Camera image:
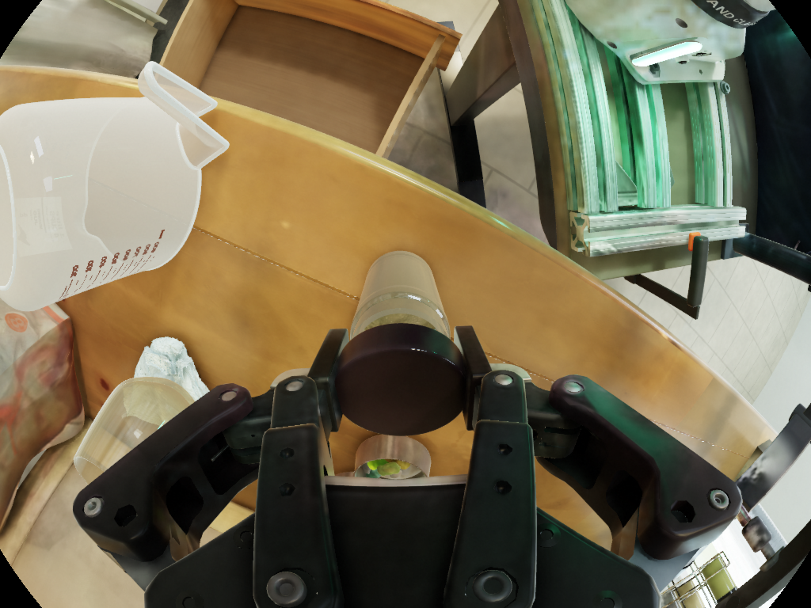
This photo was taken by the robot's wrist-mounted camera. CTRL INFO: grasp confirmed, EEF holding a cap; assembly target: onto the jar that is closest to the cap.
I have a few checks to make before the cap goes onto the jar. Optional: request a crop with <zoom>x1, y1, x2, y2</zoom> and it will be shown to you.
<zoom>310, 300, 510, 500</zoom>
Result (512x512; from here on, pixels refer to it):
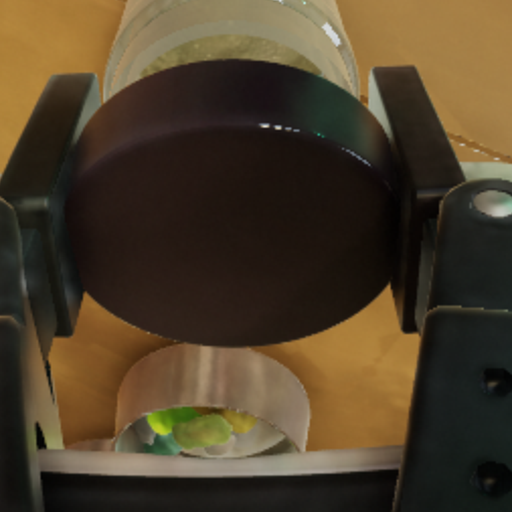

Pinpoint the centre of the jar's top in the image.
[231, 139]

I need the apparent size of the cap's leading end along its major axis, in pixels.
325 px

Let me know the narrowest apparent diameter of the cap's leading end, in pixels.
227 px

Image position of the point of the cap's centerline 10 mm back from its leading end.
[233, 243]

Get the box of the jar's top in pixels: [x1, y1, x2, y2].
[103, 23, 358, 239]

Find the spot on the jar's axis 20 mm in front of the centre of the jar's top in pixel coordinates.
[232, 220]

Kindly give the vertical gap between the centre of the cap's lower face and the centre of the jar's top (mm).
12.5 mm

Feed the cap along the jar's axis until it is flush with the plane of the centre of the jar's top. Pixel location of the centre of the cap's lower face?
[233, 139]

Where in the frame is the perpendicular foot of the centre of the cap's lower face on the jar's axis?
[232, 187]

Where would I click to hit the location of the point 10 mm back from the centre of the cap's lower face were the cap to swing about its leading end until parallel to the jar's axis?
[234, 231]

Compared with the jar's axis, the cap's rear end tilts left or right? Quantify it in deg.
Left, 1 degree

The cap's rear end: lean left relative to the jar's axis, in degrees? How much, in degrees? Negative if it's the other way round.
1

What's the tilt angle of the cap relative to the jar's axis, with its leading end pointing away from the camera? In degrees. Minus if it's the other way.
-11

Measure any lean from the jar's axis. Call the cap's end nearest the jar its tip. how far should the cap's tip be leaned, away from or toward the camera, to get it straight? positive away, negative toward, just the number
+11°
